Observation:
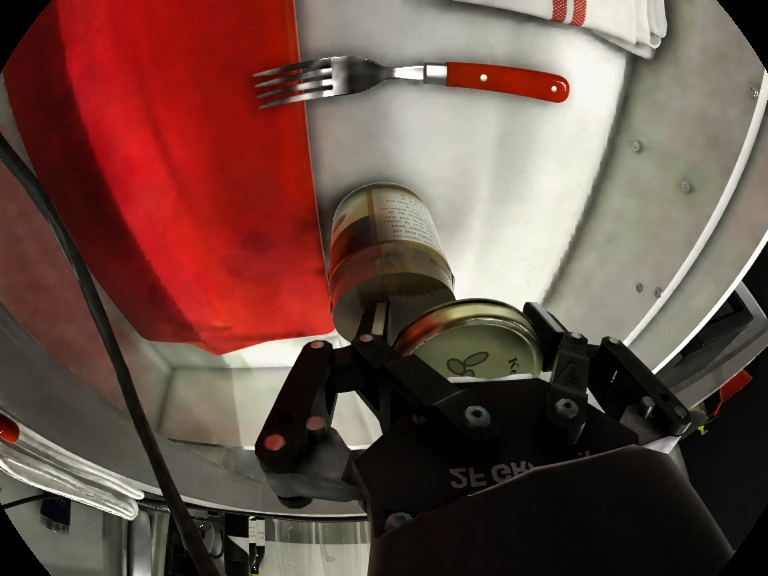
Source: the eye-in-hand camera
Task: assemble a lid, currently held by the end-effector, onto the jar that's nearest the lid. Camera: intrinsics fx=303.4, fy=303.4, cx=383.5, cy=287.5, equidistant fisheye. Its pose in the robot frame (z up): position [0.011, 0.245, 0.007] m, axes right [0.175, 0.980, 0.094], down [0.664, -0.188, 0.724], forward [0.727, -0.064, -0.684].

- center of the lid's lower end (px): (464, 364)
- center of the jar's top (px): (395, 317)
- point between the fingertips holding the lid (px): (456, 312)
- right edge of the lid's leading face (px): (537, 347)
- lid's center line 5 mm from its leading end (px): (466, 371)
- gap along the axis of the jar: 33.6 mm
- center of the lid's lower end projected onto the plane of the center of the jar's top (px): (449, 310)
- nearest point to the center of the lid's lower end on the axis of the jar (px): (403, 373)

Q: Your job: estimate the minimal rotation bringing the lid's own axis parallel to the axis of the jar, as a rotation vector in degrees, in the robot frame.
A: [-5, 18, 0]

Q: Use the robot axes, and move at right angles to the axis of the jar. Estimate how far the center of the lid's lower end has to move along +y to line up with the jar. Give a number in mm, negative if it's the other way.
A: -29.5

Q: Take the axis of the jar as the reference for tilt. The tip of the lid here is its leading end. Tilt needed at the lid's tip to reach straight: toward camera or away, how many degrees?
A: Toward, 19°

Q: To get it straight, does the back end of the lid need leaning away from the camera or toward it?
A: Away from the camera

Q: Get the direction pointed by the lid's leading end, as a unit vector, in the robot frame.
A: [0.31, 0.08, -0.95]

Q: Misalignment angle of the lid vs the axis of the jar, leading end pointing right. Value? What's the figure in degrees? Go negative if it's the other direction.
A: 3
